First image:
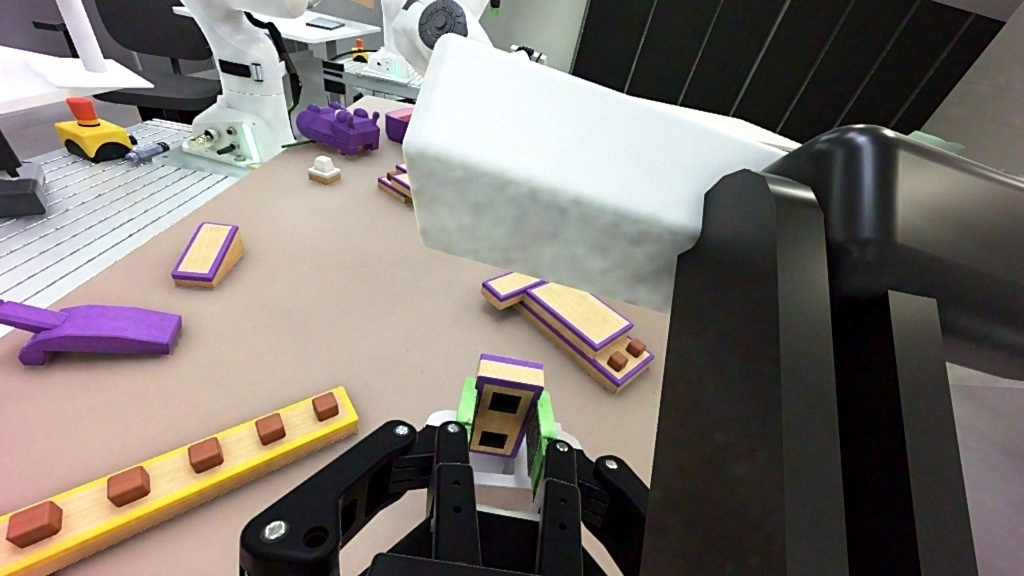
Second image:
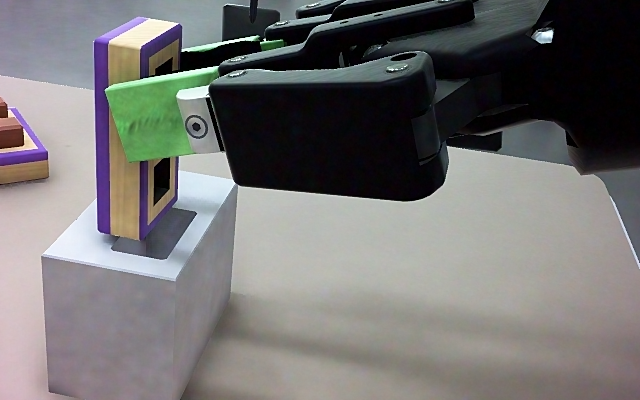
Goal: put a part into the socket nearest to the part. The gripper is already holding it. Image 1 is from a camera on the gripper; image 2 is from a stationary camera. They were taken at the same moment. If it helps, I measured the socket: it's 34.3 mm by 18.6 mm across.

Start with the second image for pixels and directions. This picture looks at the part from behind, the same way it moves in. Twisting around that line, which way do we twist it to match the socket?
Counterclockwise.
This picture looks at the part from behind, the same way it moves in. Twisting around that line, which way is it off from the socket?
Clockwise.
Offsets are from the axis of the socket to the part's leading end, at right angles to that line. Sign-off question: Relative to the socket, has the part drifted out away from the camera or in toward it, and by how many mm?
Out away from the camera, 4 mm
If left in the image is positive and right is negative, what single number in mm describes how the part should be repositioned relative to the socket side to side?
-6 mm
